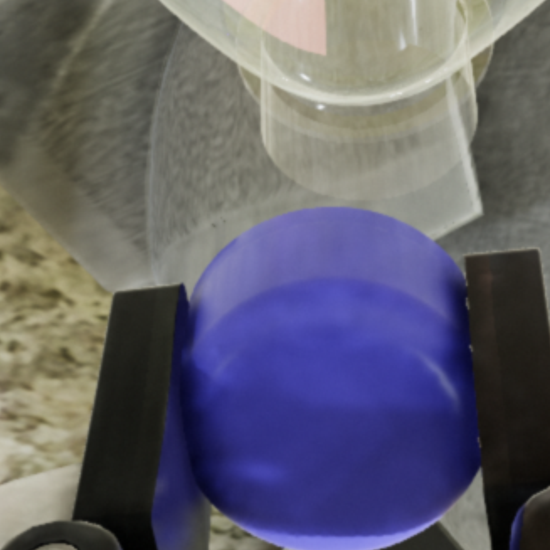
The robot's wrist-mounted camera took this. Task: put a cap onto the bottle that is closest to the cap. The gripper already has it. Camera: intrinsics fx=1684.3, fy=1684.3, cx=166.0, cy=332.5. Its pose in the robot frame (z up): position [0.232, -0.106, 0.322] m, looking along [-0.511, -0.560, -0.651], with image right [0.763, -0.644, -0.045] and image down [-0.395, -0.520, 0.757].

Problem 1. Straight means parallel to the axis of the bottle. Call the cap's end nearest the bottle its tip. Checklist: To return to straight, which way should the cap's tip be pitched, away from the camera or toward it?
The tip should be pitched 21° toward the camera.
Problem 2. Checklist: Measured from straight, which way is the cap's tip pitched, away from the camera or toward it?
The tip is pitched 21° away from the camera.
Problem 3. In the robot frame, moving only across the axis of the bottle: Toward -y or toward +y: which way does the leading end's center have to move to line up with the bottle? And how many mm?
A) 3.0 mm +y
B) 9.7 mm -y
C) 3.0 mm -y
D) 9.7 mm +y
C
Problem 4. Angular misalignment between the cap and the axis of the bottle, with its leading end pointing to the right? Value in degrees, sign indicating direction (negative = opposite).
0
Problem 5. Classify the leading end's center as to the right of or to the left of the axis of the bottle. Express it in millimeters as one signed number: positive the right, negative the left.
-5.0
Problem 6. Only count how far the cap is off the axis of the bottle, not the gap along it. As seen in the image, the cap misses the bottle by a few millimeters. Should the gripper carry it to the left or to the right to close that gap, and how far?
To the right, 5.0 mm
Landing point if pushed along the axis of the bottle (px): (325, 124)
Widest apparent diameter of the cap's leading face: 298 px
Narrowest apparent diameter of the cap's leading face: 259 px
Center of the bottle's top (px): (368, 124)
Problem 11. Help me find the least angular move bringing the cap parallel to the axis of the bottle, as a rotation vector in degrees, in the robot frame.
[17, -12, 0]
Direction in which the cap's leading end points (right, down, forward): [0.08, -0.47, 0.88]
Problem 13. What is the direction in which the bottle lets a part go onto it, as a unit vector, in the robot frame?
[0.00, 0.00, -1.00]
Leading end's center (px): (331, 341)
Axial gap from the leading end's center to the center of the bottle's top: 33.7 mm
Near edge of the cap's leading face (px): (325, 205)
